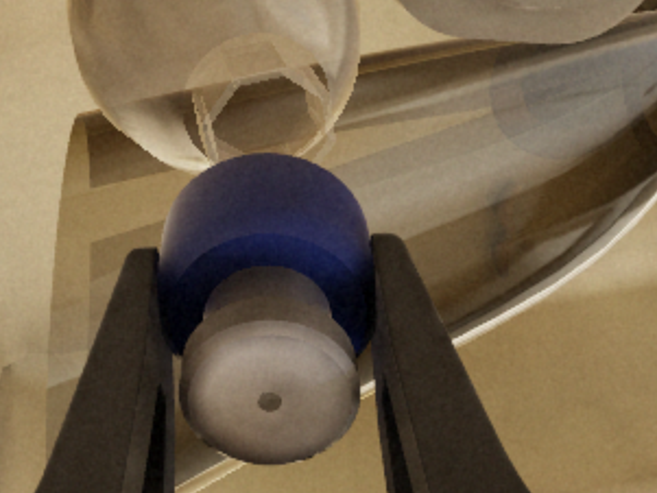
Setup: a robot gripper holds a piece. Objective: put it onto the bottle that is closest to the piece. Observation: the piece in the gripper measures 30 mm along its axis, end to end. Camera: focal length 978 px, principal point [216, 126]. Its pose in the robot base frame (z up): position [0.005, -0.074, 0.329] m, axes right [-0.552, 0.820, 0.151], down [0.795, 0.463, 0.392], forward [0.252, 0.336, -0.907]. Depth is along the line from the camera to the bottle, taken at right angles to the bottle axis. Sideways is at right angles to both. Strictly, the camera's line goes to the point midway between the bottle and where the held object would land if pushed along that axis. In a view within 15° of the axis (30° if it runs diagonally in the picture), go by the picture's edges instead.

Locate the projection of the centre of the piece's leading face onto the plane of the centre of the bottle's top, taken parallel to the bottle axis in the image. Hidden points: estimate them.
[231, 159]
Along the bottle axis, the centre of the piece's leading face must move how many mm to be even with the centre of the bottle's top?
26 mm
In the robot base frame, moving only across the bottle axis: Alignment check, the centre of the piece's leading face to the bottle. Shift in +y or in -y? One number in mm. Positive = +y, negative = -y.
+3
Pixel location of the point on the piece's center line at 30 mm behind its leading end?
[269, 402]
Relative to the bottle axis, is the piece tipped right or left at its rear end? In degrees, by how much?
left, 10°
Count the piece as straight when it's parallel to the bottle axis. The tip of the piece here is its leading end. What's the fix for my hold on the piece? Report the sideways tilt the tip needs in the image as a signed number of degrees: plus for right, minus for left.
-10°
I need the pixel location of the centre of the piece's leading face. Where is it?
[265, 245]
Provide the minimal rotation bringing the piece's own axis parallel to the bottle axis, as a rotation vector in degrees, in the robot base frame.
[-8, -7, 0]
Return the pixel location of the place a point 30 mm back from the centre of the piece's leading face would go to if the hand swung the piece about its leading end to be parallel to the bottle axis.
[324, 396]
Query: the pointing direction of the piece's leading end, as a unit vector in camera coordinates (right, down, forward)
[0.03, -0.41, 0.91]
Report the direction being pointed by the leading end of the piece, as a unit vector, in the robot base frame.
[-0.11, 0.14, -0.98]
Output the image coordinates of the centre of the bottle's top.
[270, 132]
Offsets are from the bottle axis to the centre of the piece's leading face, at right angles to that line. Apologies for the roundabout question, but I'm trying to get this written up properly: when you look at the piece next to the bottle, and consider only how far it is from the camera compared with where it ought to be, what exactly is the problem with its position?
It's too far from the camera
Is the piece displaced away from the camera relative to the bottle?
Yes
